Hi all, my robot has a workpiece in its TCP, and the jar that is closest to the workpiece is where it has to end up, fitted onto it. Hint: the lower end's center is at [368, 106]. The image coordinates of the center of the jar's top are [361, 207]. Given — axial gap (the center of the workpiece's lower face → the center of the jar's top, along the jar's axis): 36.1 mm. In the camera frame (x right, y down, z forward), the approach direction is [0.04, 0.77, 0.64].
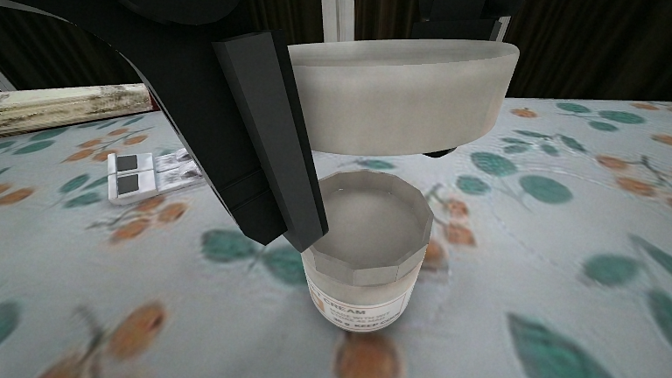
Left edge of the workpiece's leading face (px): [264, 106]
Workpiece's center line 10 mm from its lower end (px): [370, 61]
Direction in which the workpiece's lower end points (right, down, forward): [0.03, 0.81, 0.58]
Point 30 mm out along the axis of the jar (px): [365, 128]
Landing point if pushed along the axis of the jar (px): [363, 208]
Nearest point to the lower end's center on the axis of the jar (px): [365, 106]
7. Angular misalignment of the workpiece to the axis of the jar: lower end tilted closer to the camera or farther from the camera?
Closer
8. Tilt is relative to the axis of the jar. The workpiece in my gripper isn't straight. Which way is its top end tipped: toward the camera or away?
Away from the camera.
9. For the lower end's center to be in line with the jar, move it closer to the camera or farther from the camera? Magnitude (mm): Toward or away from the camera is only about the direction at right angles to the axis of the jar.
0 mm
